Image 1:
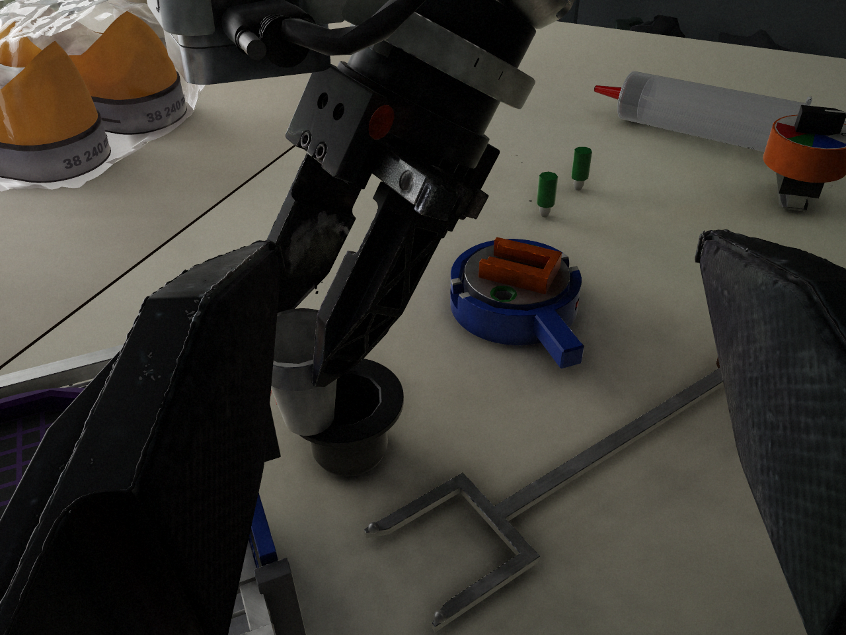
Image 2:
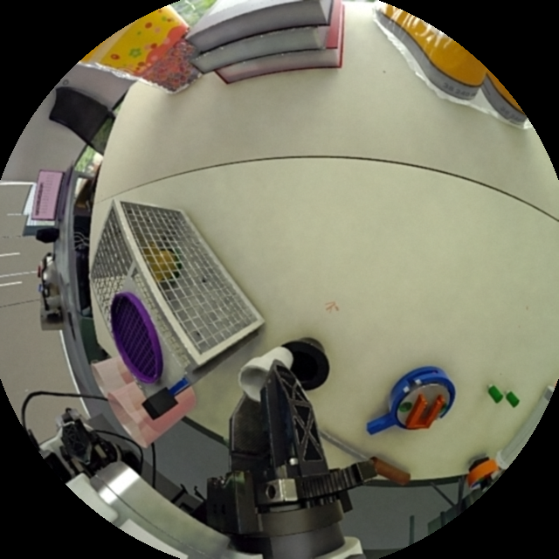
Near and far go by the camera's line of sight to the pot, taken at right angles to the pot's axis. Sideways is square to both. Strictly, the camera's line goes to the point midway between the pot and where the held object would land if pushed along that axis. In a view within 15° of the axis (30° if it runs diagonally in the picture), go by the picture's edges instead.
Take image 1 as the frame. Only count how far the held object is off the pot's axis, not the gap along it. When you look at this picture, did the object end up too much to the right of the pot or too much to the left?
left

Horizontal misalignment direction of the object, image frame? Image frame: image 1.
left

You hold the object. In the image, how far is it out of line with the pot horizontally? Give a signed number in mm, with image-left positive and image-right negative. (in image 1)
+15.1 mm

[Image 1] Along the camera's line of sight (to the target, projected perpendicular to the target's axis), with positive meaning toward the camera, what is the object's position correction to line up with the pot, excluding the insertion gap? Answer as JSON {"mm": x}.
{"mm": -9.5}
